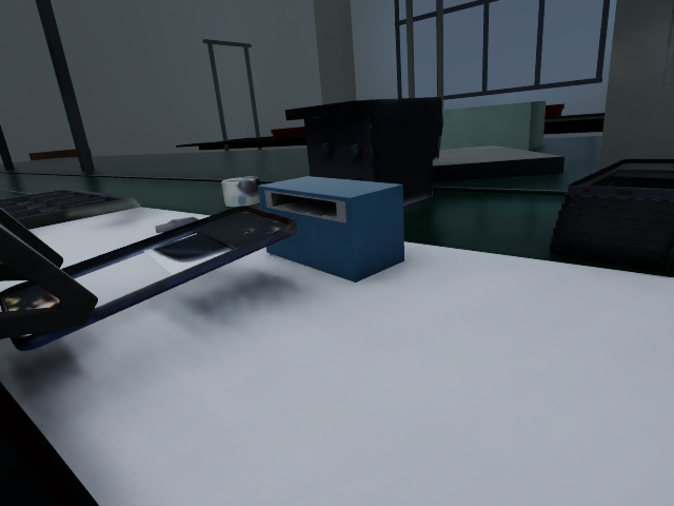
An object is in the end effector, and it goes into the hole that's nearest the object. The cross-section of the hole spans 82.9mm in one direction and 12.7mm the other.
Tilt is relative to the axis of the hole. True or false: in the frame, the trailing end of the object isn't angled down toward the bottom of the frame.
False

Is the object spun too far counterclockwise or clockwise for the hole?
Clockwise

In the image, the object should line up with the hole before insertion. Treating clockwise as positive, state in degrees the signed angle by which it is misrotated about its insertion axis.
+2.7°

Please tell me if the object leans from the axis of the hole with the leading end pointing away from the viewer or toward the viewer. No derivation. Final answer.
toward

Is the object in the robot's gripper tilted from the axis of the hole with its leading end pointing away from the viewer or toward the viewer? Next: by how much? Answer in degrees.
toward, 1.9°

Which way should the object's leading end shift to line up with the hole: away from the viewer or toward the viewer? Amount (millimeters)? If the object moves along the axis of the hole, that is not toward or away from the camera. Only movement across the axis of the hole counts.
toward, 0.9 mm

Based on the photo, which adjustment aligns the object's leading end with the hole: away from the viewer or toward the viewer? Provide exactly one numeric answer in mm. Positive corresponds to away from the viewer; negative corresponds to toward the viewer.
-0.9
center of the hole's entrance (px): (301, 204)
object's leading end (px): (270, 216)
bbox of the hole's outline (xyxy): [270, 192, 337, 219]
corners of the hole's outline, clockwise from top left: (270, 192), (335, 202), (337, 219), (272, 207)
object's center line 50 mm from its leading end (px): (209, 239)
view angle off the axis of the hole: 54.1°
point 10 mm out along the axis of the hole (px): (290, 207)
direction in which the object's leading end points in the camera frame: [0.73, -0.37, 0.58]
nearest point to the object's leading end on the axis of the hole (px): (270, 212)
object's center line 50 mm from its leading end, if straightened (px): (208, 231)
